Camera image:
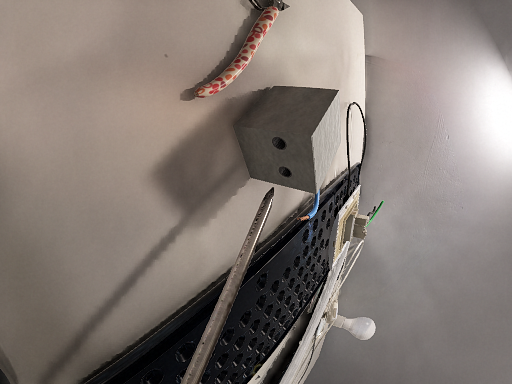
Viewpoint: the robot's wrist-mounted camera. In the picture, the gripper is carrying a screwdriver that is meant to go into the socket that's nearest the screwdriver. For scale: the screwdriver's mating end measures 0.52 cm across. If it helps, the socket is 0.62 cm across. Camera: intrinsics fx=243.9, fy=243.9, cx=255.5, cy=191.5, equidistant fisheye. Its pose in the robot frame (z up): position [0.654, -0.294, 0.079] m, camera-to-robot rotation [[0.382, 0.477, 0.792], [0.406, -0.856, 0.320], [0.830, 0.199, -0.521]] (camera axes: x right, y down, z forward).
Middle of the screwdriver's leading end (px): (273, 188)
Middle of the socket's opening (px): (285, 172)
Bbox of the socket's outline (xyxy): [279, 167, 290, 176]
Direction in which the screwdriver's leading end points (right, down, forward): [0.32, -0.67, 0.67]
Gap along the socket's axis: 12.7 mm
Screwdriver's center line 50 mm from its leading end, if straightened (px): (214, 278)
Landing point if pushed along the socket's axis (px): (284, 170)
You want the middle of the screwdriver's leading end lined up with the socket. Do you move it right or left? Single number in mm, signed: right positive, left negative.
0.7
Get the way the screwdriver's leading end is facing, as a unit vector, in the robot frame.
[0.33, 0.92, -0.22]
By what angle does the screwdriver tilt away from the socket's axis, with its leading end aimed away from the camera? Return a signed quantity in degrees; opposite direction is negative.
11
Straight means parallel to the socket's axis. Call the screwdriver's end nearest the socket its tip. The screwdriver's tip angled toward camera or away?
away
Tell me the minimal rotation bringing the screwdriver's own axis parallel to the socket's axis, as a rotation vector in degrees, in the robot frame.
[12, -3, 5]
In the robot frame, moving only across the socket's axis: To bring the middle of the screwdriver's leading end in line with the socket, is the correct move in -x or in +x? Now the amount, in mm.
+x, 1.0 mm
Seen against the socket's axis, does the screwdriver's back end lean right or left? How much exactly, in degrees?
Right, 8°
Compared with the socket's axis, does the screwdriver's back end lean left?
No
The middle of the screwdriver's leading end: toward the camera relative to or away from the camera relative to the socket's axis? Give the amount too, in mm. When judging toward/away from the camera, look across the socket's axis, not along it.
Toward, 0.7 mm
